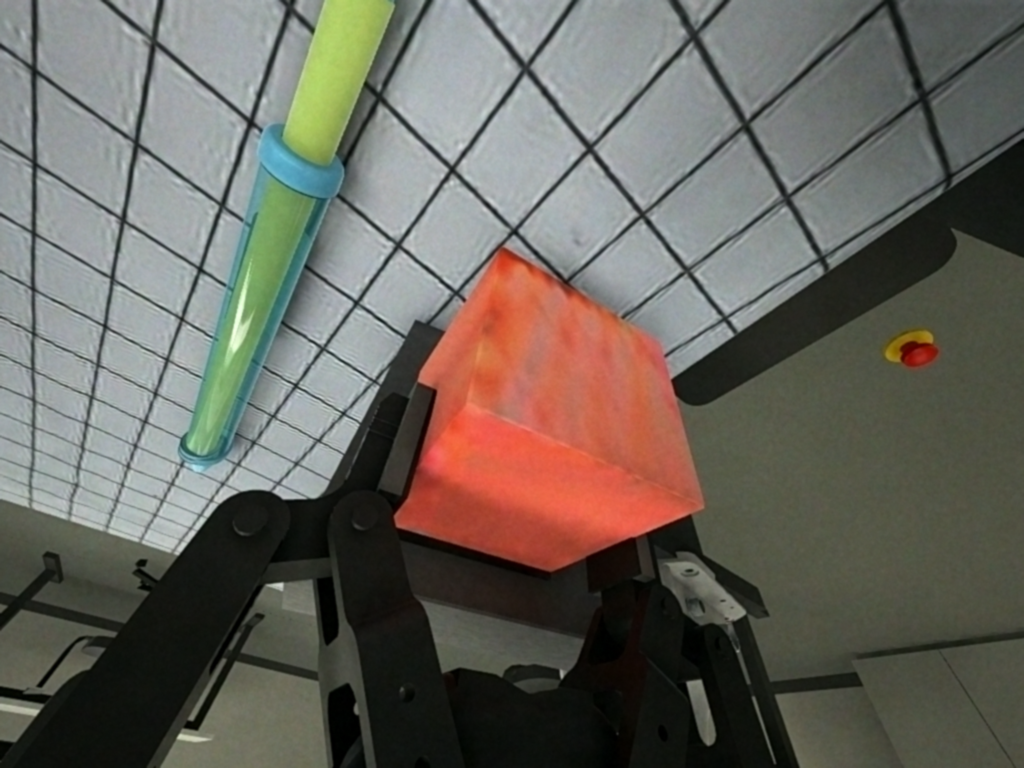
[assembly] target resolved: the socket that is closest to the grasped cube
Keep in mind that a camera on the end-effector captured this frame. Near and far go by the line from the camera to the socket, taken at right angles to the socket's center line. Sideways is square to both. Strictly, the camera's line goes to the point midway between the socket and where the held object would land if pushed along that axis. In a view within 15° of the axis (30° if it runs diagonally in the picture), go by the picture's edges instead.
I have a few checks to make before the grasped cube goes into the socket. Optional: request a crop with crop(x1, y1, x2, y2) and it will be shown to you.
crop(260, 190, 700, 630)
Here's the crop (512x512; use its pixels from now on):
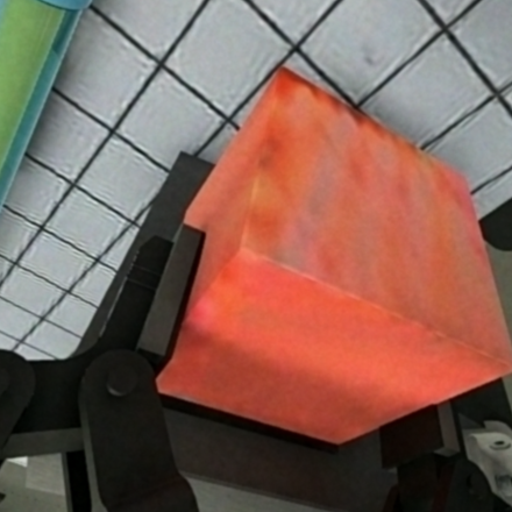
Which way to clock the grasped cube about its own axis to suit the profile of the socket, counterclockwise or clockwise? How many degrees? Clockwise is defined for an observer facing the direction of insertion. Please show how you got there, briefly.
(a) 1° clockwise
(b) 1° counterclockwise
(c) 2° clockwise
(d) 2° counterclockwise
Across its leading end, its midline runs from (160, 282) to (340, 350)
Matched to the socket, that would run from (162, 279) to (340, 353)
So it's rolled about 2° counterclockwise
Final answer: c
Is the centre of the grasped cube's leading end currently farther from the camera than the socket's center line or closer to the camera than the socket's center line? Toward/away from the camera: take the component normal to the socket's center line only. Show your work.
Leading end at (257, 319), socket at (253, 330)
Gap along the axis ≈ 10.8 mm
Pushed straight in, it lands at (246, 334)
Its miss has a component of 6.8 px closer to the camera
Scale that way ≈ 2.21 px/mm
Offset = 6.8 / 2.21 = 3.1 mm
Final answer: closer
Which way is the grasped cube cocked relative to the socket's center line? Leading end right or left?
left
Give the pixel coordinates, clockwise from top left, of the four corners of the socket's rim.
(182, 230), (341, 288), (342, 456), (115, 395)
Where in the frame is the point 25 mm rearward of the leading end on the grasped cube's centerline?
(292, 284)
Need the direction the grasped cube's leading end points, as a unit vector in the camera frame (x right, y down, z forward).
[-0.51, 0.58, 0.64]
